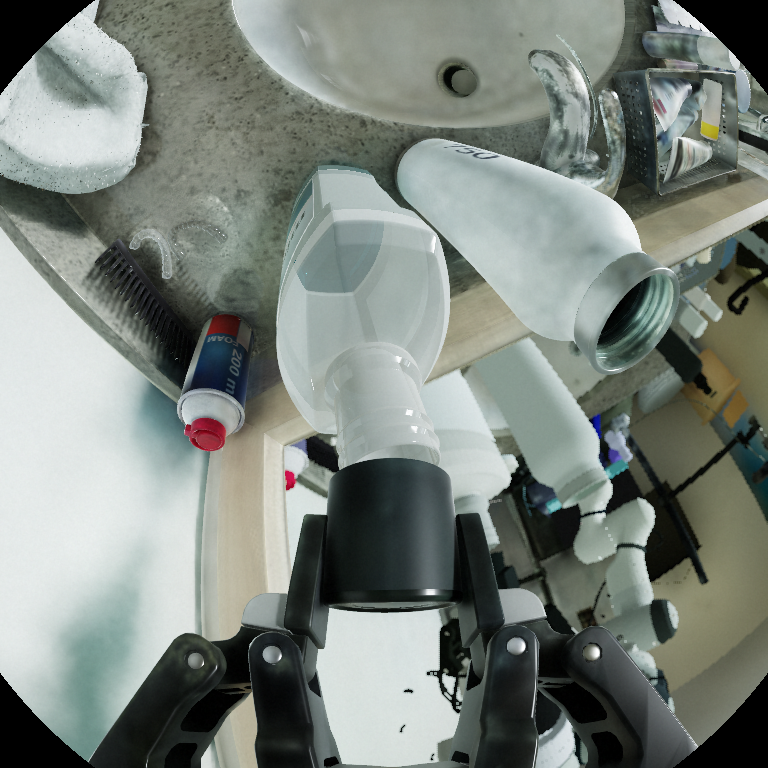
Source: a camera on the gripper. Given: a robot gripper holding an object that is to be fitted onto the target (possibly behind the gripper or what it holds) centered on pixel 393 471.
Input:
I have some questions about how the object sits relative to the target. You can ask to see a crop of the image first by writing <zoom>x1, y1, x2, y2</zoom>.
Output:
<zoom>290, 400, 530, 640</zoom>
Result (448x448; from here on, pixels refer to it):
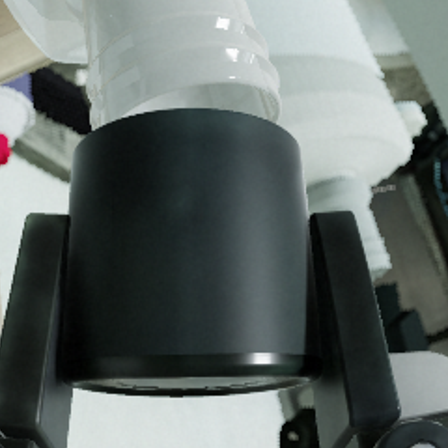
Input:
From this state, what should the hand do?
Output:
Swing the object's back end 11.1 degrees to the right, pivoting on its leading end. Shift the object 2.4 mm to the right and 1.8 mm toward the viewer. Then slide it straight on.
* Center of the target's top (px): (192, 133)
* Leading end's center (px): (186, 163)
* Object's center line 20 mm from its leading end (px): (188, 268)
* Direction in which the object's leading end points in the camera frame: [-0.01, -0.72, 0.69]
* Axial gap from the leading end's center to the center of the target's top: 4.8 mm
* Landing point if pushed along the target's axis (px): (181, 141)
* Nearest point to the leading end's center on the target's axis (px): (198, 156)
